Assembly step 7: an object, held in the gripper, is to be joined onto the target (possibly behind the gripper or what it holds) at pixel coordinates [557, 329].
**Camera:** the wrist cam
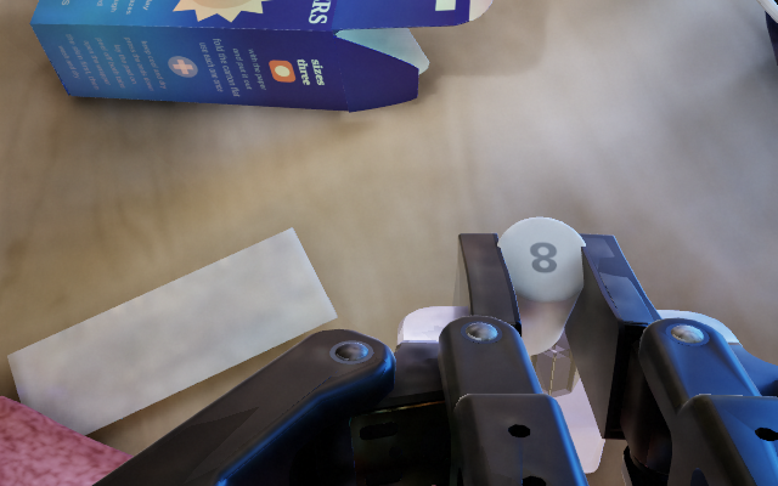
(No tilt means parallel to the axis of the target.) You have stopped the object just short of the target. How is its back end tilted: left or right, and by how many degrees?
Right, 7°
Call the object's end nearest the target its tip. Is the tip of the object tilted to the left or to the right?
The tip is tilted to the left.
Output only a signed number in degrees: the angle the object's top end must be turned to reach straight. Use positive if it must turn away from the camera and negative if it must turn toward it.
2
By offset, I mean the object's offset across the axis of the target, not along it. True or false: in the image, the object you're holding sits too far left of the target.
True
